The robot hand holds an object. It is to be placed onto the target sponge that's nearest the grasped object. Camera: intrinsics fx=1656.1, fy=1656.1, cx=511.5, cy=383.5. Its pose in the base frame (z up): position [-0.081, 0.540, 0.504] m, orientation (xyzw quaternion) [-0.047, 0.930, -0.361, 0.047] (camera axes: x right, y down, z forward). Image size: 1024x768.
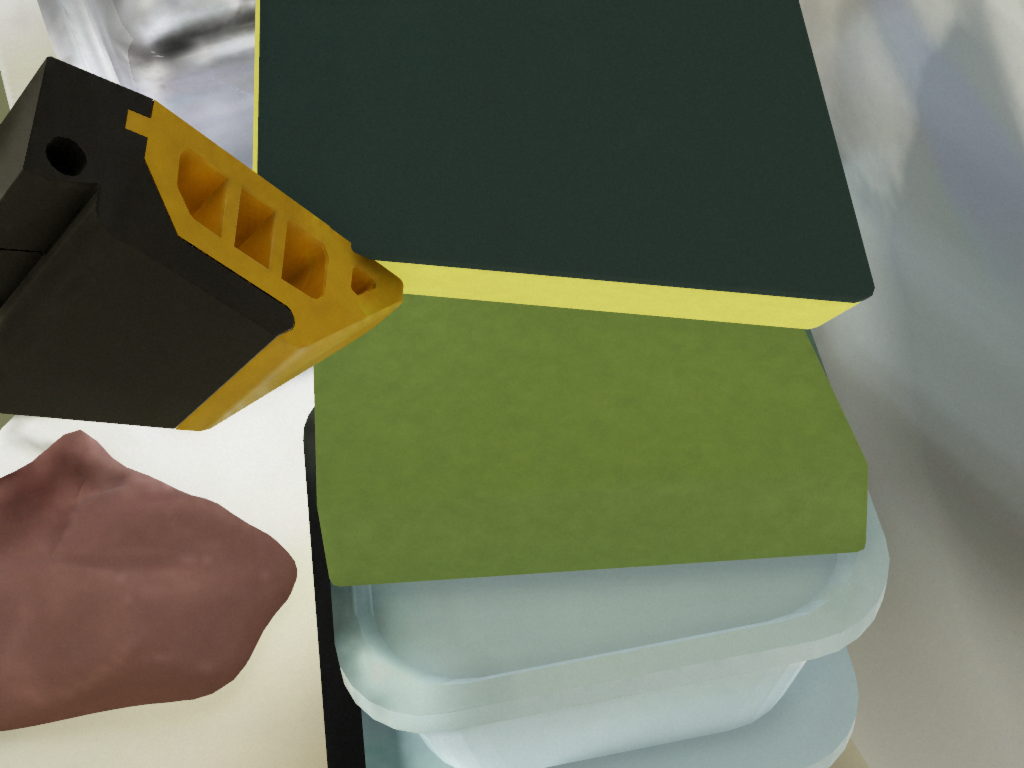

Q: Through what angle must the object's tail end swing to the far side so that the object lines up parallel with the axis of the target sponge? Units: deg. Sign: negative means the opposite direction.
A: +12
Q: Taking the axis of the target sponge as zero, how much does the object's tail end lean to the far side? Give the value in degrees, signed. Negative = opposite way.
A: -12
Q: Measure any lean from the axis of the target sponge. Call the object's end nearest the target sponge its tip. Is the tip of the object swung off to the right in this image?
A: No.
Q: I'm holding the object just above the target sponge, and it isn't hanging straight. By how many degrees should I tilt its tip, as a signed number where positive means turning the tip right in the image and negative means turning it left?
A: 7°
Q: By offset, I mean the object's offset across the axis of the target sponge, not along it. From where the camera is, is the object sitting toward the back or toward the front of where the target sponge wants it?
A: back
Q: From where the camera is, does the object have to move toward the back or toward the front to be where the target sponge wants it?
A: front
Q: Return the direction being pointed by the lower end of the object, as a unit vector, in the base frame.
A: [0.16, -0.19, -0.97]
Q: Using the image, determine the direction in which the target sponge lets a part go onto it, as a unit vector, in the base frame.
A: [0.00, 0.00, -1.00]
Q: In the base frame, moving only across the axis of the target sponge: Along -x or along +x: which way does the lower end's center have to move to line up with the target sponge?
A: -x
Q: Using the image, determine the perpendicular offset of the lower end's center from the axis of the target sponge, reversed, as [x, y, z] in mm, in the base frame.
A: [-7.0, 8.4, 0.0]
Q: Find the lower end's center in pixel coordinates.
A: [524, 153]
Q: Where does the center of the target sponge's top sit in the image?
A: [564, 362]
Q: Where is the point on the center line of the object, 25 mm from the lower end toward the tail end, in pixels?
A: [536, 65]
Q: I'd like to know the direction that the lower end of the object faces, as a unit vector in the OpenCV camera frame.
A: [-0.08, 0.50, 0.86]
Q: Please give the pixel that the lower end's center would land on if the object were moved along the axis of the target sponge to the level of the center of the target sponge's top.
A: [535, 332]
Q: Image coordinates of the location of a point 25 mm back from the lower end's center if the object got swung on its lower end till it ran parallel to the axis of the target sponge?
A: [517, 45]
